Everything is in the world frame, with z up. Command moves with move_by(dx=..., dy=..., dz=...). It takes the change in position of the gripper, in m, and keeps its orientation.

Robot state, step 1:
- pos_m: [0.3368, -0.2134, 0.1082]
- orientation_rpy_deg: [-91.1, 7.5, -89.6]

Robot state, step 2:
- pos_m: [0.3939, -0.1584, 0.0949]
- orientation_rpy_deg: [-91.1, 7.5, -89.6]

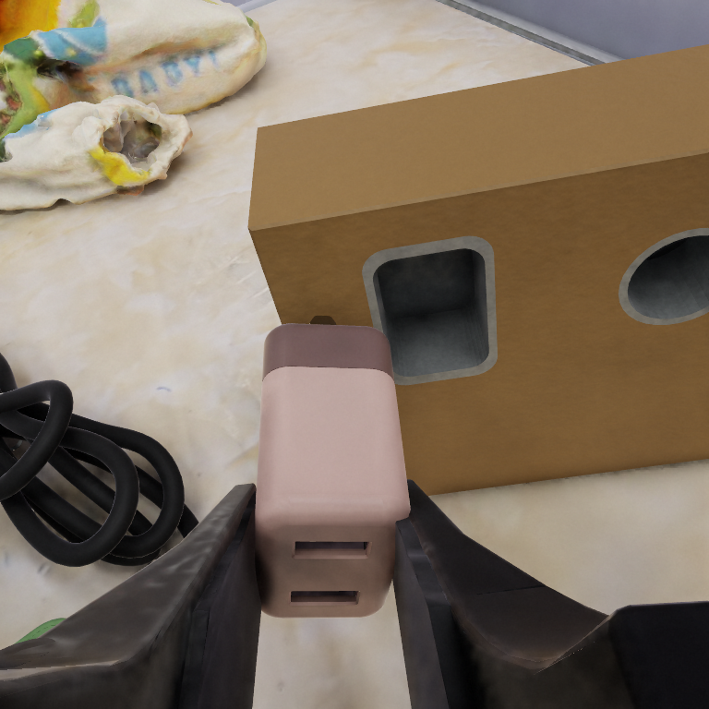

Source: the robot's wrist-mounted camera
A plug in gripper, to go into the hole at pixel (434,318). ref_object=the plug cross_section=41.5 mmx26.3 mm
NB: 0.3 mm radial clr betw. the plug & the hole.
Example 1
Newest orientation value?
[-91.1, 7.5, -89.6]

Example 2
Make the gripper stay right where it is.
move_by(dx=0.0000, dy=0.0000, dz=0.0000)

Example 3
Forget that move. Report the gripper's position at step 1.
[0.3368, -0.2134, 0.1082]
